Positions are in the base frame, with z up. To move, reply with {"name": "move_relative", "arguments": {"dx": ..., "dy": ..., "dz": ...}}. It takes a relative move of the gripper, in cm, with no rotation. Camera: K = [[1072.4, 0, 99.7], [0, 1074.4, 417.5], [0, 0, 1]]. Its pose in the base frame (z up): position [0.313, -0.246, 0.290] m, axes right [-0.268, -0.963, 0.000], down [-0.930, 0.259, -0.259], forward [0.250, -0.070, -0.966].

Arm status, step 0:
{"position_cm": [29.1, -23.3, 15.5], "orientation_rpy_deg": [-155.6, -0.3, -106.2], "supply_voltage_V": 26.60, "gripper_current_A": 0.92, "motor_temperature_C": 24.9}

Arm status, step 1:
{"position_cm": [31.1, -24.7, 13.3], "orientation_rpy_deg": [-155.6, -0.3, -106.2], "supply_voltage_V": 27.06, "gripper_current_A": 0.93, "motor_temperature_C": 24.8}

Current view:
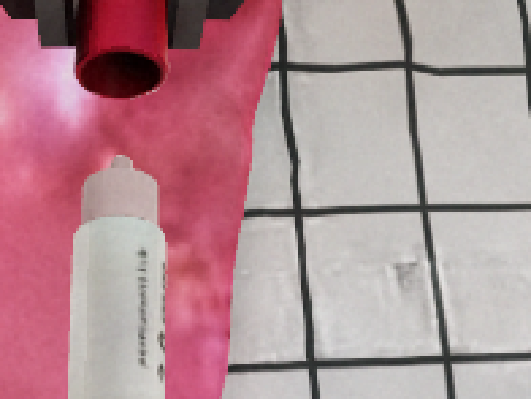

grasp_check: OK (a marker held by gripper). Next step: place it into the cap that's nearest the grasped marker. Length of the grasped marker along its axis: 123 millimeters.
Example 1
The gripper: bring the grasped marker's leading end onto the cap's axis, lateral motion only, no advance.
{"name": "move_relative", "arguments": {"dx": 0.0, "dy": 0.0, "dz": -0.2}}
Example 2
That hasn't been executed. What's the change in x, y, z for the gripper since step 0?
[2.0, -1.4, -2.2]
